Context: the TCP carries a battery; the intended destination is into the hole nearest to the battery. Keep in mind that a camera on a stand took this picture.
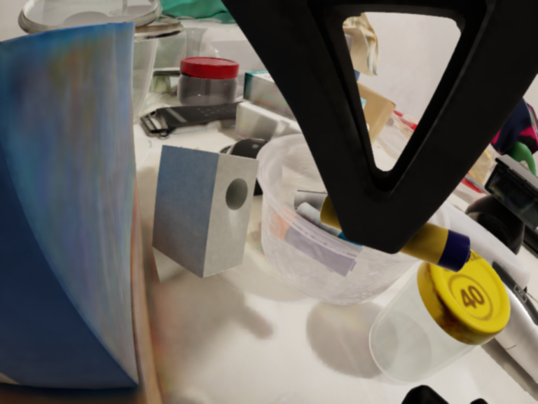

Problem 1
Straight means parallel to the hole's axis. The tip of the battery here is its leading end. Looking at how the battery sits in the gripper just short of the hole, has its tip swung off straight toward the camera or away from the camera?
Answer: Its tip has swung 2° toward the camera.
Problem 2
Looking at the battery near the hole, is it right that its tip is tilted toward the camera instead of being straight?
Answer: Yes
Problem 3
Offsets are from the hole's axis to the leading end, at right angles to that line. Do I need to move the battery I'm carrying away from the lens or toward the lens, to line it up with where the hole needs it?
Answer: I need to move it toward the lens.
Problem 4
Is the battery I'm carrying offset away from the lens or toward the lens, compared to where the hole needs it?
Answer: It's offset away from the lens.
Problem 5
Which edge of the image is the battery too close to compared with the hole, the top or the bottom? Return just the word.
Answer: top
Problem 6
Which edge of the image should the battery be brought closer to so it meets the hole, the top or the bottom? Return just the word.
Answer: bottom
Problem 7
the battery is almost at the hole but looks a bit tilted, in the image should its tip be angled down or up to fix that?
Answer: its tip should be angled down.
